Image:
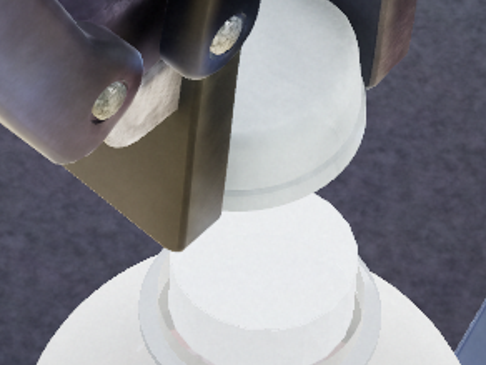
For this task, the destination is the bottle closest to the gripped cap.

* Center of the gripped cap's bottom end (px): (242, 118)
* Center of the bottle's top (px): (263, 253)
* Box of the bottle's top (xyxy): [170, 179, 357, 329]
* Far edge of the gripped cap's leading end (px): (249, 27)
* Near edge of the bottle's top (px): (259, 330)
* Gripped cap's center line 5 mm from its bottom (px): (240, 89)
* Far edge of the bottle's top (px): (268, 178)
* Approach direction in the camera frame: [-0.01, 0.67, 0.74]
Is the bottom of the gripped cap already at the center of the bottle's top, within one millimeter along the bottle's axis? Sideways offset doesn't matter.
No
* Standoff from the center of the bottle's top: 22.6 mm
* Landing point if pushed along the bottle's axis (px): (235, 239)
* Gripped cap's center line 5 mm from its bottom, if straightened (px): (244, 90)
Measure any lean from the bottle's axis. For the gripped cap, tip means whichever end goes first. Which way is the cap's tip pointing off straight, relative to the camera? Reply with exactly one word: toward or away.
toward
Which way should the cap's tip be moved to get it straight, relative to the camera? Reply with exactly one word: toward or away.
away
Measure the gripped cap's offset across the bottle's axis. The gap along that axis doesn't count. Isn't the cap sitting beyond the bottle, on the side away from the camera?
Yes
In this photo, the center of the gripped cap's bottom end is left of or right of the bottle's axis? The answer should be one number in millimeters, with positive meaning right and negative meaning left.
-3.5
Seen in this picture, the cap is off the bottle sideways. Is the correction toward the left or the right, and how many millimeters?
Toward the right, 3.5 mm
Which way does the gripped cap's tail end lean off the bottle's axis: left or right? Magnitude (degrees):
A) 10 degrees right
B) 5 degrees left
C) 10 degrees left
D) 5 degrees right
B
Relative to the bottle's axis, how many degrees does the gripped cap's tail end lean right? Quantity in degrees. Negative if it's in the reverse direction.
-5
